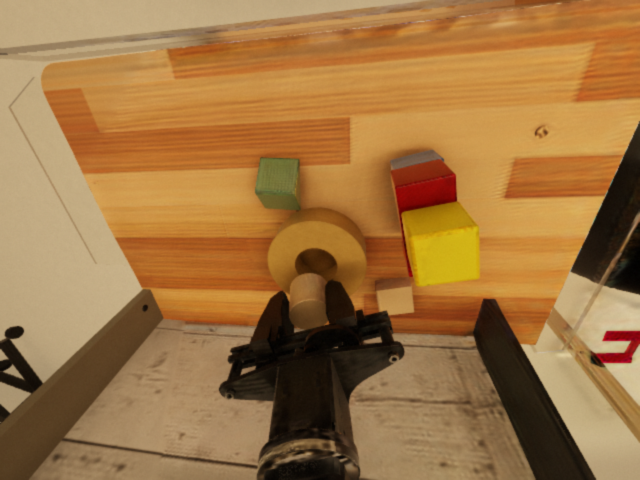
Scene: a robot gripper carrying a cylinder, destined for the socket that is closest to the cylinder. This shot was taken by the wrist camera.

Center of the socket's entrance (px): [316, 266]
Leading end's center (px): [309, 287]
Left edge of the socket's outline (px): [295, 261]
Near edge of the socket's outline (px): [320, 248]
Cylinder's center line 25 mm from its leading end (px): [309, 311]
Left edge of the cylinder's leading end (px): [290, 285]
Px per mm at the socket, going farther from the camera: 1.0
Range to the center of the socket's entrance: 21.3 cm
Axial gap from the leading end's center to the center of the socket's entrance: 8.4 mm
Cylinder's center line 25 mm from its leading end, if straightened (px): [303, 310]
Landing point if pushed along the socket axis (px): [310, 280]

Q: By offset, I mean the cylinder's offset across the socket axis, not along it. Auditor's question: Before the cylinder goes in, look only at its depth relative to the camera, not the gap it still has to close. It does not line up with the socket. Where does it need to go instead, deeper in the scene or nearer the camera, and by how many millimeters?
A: Nearer the camera, 14.9 mm

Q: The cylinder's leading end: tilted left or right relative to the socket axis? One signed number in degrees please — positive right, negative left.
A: -10

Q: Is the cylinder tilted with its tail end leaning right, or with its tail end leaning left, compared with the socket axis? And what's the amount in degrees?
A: Right, 10 degrees
